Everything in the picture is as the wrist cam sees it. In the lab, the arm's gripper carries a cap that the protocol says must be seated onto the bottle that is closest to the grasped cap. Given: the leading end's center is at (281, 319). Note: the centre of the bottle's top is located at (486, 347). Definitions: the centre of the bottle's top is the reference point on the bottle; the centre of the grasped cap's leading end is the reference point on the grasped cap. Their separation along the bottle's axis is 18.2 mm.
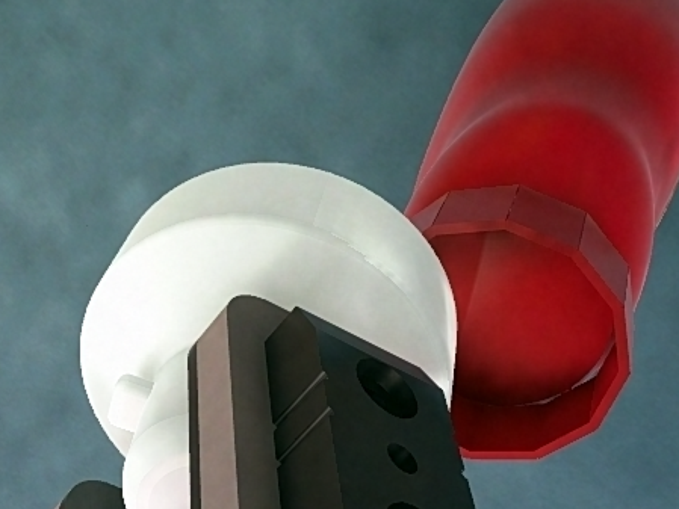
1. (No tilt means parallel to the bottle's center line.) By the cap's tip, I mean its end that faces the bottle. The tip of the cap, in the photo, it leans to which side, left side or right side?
left

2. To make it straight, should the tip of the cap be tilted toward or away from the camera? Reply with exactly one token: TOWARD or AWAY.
AWAY

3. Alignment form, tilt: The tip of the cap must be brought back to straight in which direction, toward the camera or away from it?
The tip must be brought back 2° away from the camera.

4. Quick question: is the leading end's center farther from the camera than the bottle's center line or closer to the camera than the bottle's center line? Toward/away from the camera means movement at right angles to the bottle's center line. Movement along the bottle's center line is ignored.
Closer

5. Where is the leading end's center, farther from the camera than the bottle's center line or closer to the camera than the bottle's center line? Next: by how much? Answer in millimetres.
Closer, 1 mm

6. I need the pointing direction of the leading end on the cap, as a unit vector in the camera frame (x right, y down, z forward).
[0.23, -0.51, 0.83]

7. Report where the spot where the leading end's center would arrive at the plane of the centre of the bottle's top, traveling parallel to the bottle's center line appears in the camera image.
(320, 260)

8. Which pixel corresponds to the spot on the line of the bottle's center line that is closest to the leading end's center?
(465, 417)

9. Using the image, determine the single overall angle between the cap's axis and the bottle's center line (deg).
8°
